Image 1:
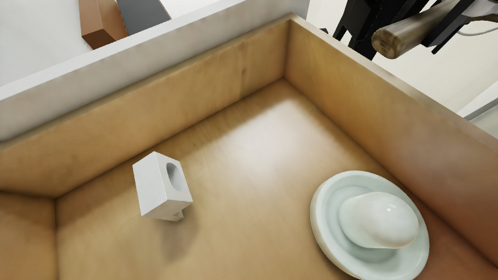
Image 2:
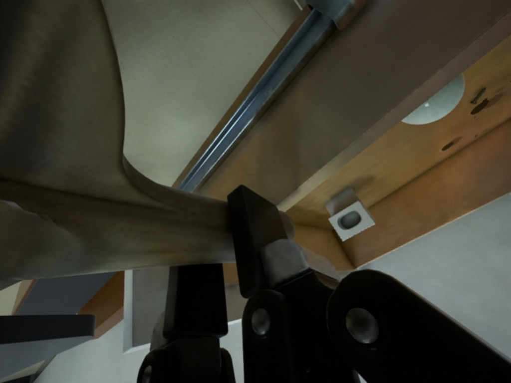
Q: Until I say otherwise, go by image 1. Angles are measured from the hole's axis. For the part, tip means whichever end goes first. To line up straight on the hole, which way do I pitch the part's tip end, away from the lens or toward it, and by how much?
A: Away from the lens, 3°
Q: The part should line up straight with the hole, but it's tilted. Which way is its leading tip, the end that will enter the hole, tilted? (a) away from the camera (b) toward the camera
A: b
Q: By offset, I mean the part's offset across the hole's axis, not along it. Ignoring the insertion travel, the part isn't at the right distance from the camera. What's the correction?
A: Move it farther from the camera.
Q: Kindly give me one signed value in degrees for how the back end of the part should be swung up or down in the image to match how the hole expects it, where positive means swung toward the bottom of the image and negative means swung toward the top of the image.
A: -7°
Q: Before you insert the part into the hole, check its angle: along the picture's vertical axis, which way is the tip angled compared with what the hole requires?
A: Up
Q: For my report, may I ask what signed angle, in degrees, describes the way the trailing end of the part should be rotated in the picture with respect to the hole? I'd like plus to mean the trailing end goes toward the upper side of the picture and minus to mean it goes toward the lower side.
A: +7°
